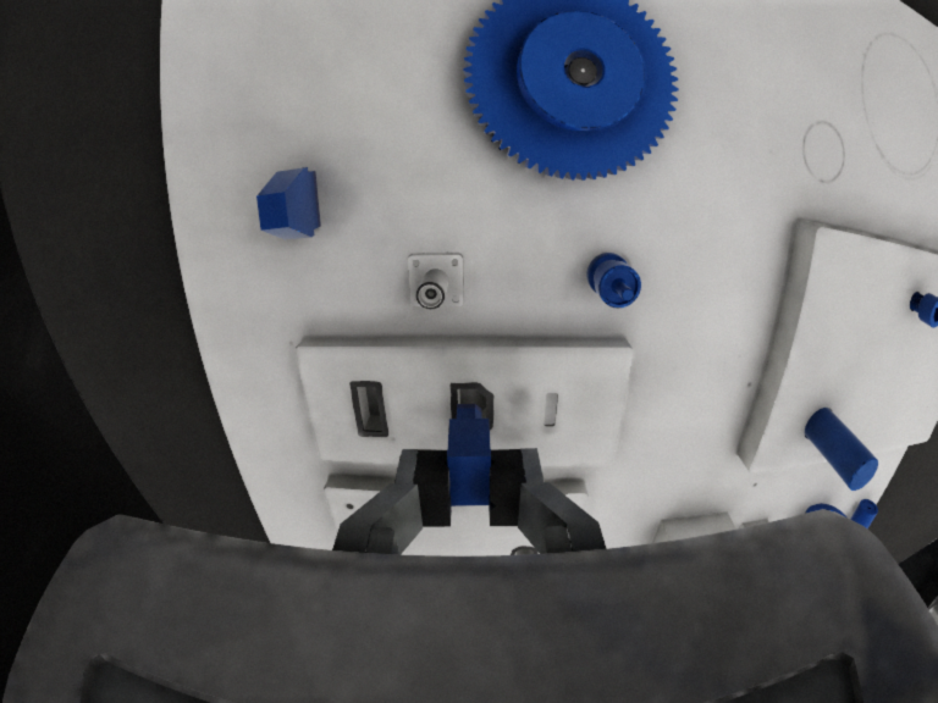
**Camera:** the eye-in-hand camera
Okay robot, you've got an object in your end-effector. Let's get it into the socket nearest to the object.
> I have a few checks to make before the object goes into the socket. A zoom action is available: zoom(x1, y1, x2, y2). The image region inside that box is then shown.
zoom(390, 380, 560, 550)
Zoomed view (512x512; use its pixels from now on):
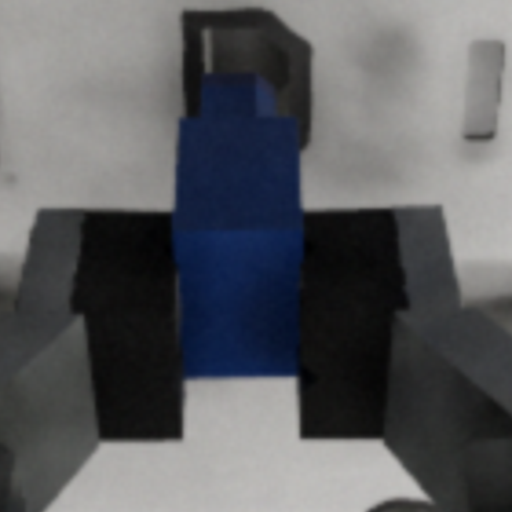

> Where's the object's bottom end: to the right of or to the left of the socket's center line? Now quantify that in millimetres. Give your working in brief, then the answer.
Leading end at (240, 132), socket at (246, 96)
Gap along the axis ≈ 7.2 mm
Pushed straight in, it lands at (242, 97)
Its miss has a component of 4.3 px to the left
Scale that way ≈ 8.56 px/mm
Offset = 4.3 / 8.56 = 0.5 mm
Answer: Left, 0.5 mm

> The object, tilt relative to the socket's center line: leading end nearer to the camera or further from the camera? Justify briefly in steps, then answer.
If it were straight, the object would be seen about 35° from end-on
It's seen about 39° from end-on
Its back end leans 39 - 35 = 4° further from the camera, so its leading end points nearer to the camera
Answer: Nearer
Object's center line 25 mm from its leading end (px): (240, 293)
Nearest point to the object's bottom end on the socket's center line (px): (244, 131)
